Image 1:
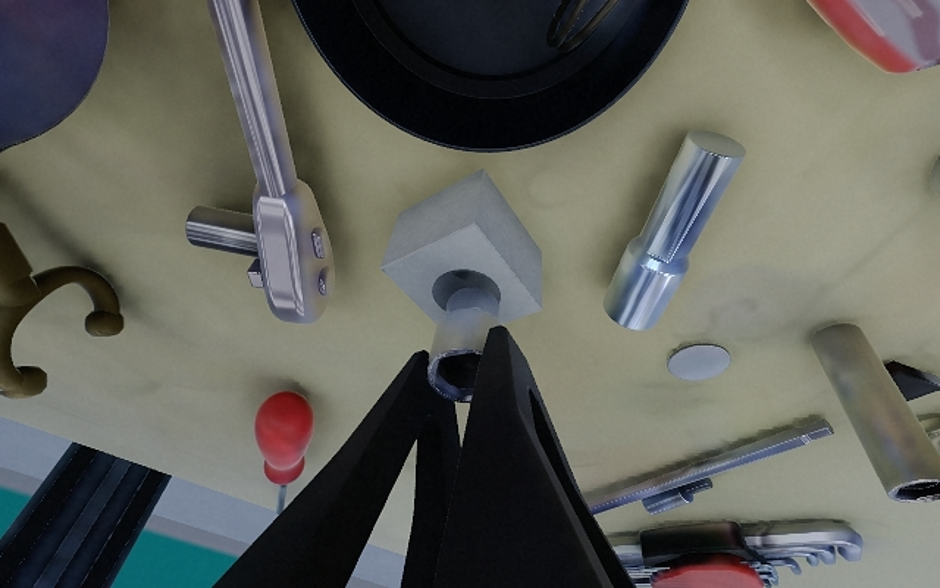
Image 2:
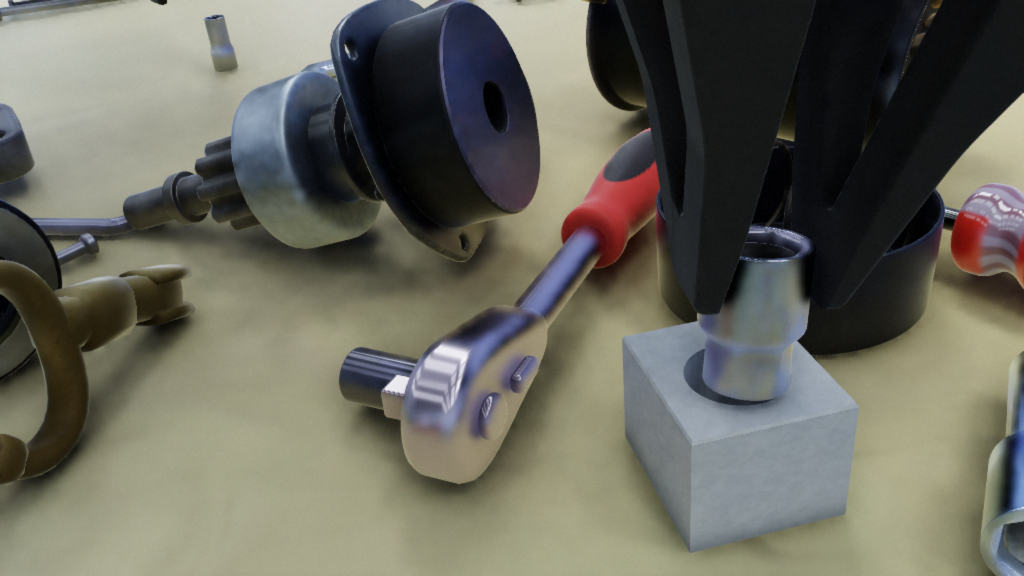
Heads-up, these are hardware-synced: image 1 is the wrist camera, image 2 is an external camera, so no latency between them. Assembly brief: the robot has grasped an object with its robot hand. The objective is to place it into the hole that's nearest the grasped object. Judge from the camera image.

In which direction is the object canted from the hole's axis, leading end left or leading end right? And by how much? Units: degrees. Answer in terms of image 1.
0.2° left
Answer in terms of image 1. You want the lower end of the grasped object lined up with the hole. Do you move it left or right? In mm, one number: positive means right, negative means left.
-2
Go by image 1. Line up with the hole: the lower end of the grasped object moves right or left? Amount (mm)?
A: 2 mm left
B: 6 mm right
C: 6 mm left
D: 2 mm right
A
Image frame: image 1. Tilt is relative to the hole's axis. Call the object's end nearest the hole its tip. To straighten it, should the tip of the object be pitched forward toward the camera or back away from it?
The tip should be pitched forward toward the camera.
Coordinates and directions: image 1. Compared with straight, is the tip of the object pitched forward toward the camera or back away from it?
The tip is pitched back away from the camera.
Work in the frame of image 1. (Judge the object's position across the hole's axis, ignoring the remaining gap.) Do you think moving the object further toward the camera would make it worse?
No
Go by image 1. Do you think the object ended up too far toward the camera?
No
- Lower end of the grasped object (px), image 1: (473, 309)
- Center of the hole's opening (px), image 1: (466, 294)
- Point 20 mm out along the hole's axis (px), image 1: (457, 356)
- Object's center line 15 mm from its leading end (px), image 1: (468, 347)
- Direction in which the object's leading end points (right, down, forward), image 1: [0.08, -0.59, 0.80]
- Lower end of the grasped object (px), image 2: (745, 380)
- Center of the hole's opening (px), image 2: (736, 373)
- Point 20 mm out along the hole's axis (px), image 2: (741, 272)
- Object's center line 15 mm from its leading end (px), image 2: (753, 298)
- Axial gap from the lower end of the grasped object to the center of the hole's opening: 1 mm
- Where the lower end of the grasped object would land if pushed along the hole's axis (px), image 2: (745, 387)
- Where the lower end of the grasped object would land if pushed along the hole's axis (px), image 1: (473, 305)
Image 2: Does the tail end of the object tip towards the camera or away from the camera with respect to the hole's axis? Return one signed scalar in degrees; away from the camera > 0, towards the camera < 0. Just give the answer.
9.1
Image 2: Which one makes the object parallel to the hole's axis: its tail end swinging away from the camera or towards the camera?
Towards
